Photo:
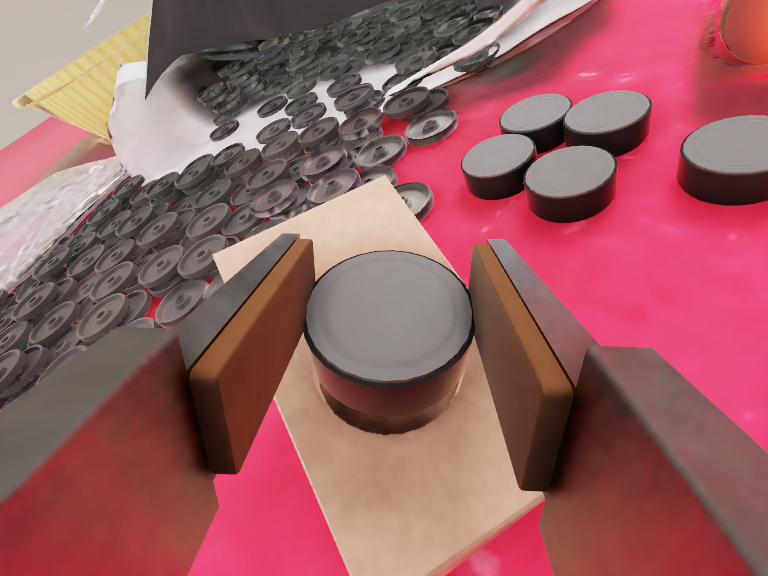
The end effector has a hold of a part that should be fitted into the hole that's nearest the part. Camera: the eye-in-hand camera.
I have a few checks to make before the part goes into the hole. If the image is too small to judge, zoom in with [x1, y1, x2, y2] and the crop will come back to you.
[220, 240, 480, 500]
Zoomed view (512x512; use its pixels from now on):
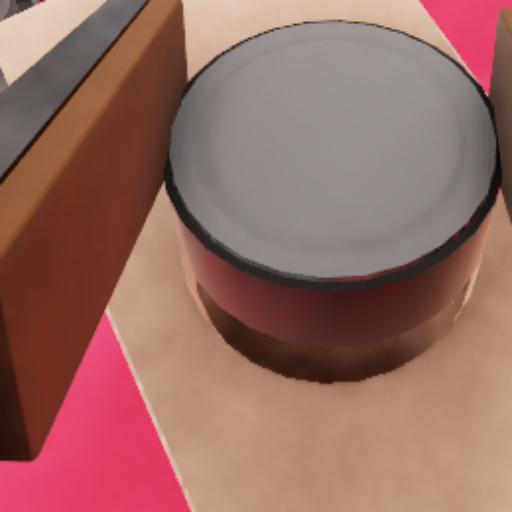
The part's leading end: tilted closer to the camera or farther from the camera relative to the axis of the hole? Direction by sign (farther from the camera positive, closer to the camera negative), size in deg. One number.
-16
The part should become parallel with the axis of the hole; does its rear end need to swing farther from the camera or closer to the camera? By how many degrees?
16 degrees closer
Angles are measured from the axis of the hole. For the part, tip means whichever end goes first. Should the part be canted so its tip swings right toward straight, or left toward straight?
Right
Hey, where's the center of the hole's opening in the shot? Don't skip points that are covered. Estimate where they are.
[330, 221]
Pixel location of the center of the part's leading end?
[332, 209]
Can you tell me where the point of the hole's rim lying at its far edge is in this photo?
[320, 85]
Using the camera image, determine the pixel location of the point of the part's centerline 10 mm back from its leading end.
[332, 156]
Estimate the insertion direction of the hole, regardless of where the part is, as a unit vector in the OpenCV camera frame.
[0.03, 0.43, 0.90]
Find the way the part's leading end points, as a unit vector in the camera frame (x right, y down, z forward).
[0.01, 0.67, 0.74]
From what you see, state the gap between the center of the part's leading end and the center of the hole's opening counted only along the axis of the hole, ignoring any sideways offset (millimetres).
6
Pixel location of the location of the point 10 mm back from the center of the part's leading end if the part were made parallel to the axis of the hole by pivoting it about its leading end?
[330, 180]
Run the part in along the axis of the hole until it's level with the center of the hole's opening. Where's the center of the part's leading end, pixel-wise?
[333, 224]
